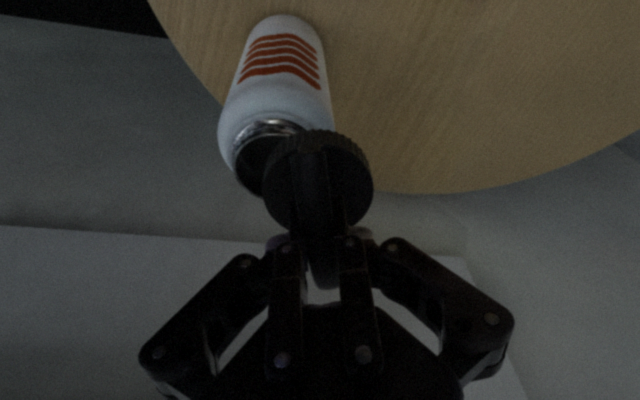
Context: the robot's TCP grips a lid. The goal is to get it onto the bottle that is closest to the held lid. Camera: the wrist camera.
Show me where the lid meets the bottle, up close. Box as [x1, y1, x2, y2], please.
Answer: [160, 60, 460, 360]
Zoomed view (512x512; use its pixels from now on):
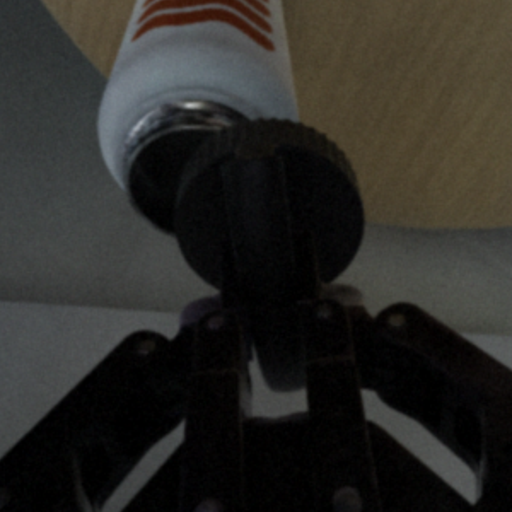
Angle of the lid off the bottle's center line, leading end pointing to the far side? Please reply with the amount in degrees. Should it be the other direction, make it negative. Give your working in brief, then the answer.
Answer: Leading end at [268, 200]
50 mm back along its center line: [272, 282]
If it were straight, that would be at [274, 294]
The difference has a component of 11.1 px to the near side
At about 2.23 px/mm, that's 11.1 / 2.23 = 5.0 mm
Its tail end leans asin(5.0 / 50) = 6° that way, so its leading end points to the far side
Final answer: +6
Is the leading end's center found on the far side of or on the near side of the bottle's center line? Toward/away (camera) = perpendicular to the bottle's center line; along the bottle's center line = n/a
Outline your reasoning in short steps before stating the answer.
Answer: Leading end at [268, 200], bottle at [196, 188]
Gap along the axis ≈ 15.0 mm
Pushed straight on, it lands at [267, 177]
Its miss has a component of 11.8 px to the near side
Scale that way ≈ 2.03 px/mm
Offset = 11.8 / 2.03 = 5.8 mm
Final answer: near side
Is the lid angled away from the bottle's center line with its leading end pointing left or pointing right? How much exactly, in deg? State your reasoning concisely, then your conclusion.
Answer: Leading end at [268, 200]
50 mm back along its center line: [272, 282]
If it were straight, that would be at [274, 294]
The difference has a component of 3.3 px left
At about 3.13 px/mm, that's 3.3 / 3.13 = 1.1 mm
Its tail end leans asin(1.1 / 50) = 1° that way, so its leading end points right
Final answer: right, 1°
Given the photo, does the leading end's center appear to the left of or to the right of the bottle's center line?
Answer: right
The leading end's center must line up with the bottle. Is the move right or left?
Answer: left
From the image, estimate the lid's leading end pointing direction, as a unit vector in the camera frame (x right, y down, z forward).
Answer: [-0.03, -0.57, 0.82]
